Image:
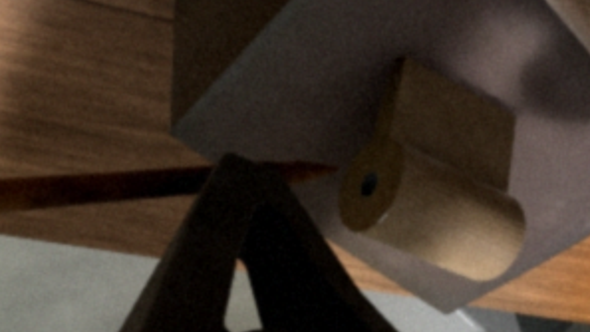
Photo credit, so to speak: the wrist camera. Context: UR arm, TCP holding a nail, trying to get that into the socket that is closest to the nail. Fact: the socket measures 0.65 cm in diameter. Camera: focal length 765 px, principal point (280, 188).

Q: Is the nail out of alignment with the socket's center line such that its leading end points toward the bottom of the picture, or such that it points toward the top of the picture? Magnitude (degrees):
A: 17 degrees up
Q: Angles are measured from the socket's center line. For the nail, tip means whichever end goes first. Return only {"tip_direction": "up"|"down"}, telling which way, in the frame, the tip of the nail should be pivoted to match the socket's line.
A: {"tip_direction": "down"}
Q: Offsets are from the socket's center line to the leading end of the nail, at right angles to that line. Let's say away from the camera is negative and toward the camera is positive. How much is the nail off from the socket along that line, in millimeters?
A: +2.4 mm
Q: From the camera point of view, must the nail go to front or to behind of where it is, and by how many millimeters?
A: To behind, 2.4 mm
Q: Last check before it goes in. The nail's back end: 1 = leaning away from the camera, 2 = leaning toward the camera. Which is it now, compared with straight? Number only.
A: 2
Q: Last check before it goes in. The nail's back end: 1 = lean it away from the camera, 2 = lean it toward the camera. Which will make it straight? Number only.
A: 1
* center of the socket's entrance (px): (369, 184)
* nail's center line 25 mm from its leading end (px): (266, 174)
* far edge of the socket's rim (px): (362, 181)
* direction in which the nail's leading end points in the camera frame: [0.67, -0.07, 0.74]
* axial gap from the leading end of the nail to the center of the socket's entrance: 12.2 mm
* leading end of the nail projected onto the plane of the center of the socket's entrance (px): (374, 185)
